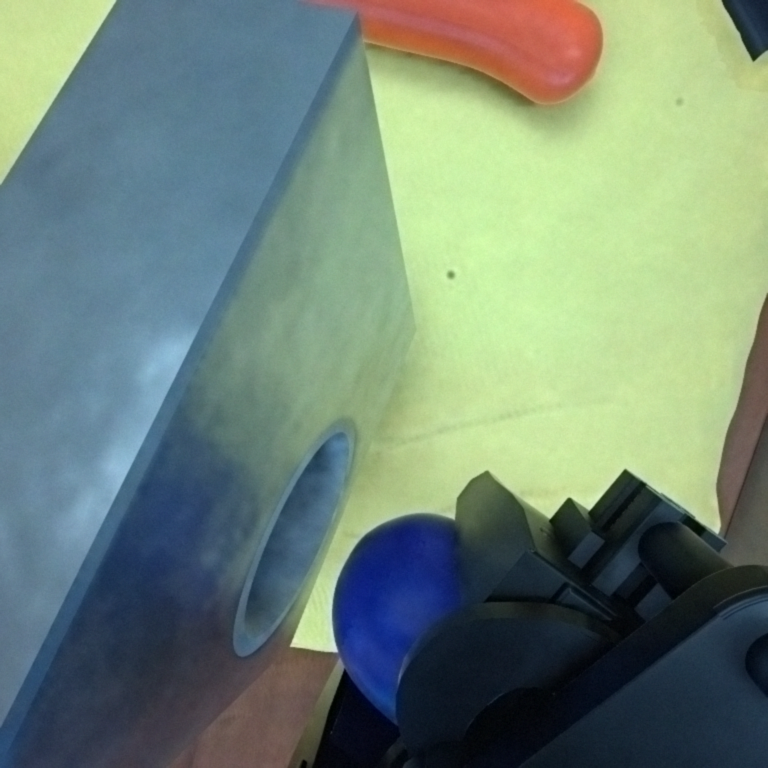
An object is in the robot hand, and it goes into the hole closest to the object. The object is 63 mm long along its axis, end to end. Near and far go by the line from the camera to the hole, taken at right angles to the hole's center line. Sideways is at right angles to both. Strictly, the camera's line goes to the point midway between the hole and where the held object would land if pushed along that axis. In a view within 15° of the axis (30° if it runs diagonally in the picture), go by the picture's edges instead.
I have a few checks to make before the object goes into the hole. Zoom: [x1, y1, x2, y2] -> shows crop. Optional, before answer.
[140, 320, 550, 730]
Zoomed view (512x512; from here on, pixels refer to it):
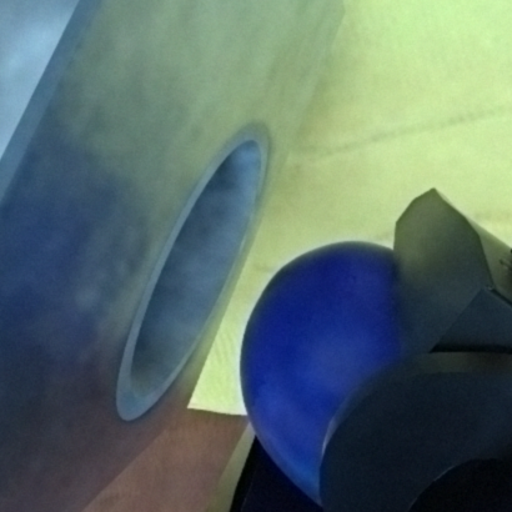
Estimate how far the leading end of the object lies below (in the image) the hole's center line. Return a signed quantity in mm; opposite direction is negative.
0
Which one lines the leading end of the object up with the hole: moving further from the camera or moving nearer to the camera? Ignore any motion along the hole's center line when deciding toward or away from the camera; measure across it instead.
Nearer
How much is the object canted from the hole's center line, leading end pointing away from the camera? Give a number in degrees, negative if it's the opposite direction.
-21
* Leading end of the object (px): (266, 289)
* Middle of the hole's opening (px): (206, 261)
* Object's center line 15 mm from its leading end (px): (335, 345)
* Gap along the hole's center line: 9 mm
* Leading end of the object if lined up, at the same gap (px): (259, 286)
